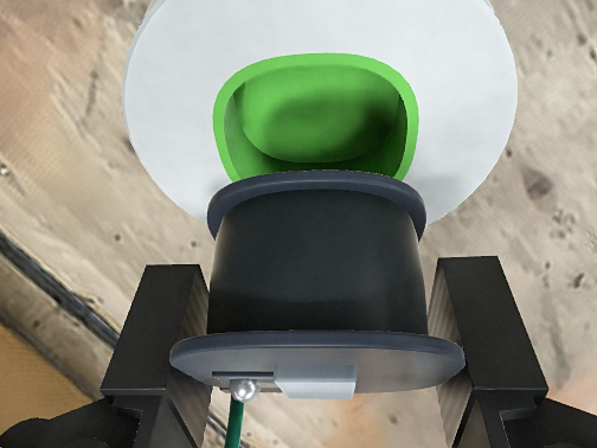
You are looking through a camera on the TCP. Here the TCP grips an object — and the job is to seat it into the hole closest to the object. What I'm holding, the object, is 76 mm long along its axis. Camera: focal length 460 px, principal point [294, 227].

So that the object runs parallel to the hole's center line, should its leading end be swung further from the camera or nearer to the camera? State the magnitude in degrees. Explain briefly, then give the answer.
If it were straight, the object would be seen about 51° from end-on
It's seen about 63° from end-on
Its back end leans 63 - 51 = 12° further from the camera, so its leading end points nearer to the camera
Answer: 12° further
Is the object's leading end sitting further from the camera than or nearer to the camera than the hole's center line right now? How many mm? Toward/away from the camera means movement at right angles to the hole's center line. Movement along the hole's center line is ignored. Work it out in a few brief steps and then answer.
Leading end at [316, 227], hole at [315, 145]
Gap along the axis ≈ 21.2 mm
Pushed straight in, it lands at [316, 134]
Its miss has a component of 10.2 px nearer to the camera
Scale that way ≈ 4.28 px/mm
Offset = 10.2 / 4.28 = 2.4 mm
Answer: 2.4 mm nearer
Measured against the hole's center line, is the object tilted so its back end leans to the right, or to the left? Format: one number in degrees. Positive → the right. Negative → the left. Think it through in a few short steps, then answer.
Leading end at [316, 227]
20 mm back along its center line: [316, 364]
If it were straight, that would be at [315, 354]
The difference has a component of 1.8 px to the right
At about 7.9 px/mm, that's 1.8 / 7.9 = 0.2 mm
Its back end leans asin(0.2 / 20) = 1° that way, so its leading end points to the left
Answer: +1
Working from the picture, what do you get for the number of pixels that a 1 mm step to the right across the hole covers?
5.5
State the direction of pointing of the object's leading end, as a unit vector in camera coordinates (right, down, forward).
[0.02, -0.89, 0.45]
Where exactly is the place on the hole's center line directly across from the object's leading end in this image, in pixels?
[314, 236]
